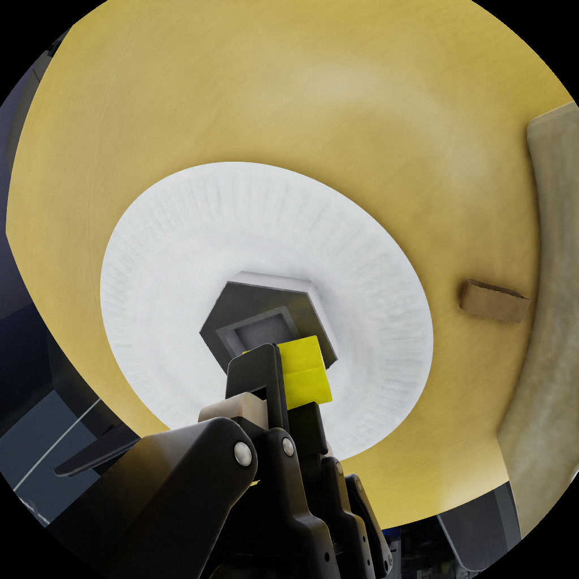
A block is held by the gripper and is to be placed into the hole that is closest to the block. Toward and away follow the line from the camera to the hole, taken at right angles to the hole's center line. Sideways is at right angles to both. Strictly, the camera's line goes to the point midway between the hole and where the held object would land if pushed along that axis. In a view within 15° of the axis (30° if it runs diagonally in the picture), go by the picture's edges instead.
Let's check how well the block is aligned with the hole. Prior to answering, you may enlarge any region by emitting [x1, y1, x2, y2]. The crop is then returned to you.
[200, 260, 410, 470]
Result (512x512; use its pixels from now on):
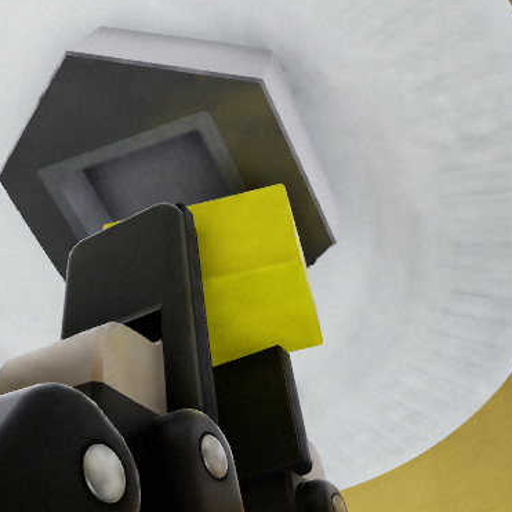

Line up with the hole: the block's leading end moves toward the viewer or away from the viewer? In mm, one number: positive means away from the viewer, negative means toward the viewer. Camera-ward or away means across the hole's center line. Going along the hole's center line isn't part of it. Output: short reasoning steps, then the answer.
Leading end at (211, 251), hole at (153, 213)
Gap along the axis ≈ 10.7 mm
Pushed straight in, it lands at (222, 218)
Its miss has a component of 22.2 px toward the viewer
Scale that way ≈ 3.92 px/mm
Offset = 22.2 / 3.92 = 5.7 mm
So: 5.7

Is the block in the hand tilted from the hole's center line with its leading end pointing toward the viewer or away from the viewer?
toward

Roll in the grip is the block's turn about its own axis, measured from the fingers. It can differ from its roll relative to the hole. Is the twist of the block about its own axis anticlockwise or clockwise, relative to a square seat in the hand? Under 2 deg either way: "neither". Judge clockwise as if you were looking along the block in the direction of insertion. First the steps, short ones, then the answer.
Across its leading end, its midline runs from (129, 267) to (297, 230)
Square in the fingers, that would run from (139, 280) to (290, 216)
So it's rolled about 15° clockwise
So: clockwise

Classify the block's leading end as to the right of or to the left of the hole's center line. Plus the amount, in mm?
right, 13.0 mm

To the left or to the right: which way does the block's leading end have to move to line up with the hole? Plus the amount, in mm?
left, 13.0 mm

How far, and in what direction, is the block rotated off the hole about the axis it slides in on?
11 degrees clockwise

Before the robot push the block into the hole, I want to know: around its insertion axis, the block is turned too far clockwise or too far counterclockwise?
Too far clockwise

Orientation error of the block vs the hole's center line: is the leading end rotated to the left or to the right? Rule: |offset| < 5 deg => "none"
left

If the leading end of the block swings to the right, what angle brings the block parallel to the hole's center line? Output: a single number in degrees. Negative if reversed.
18

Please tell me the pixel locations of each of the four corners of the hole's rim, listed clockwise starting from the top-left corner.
(53, 177), (197, 127), (259, 247), (119, 281)

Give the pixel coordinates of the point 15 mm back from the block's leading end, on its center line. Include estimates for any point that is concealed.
(216, 317)

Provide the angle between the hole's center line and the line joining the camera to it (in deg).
39 deg

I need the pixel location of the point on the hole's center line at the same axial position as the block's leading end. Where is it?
(137, 244)
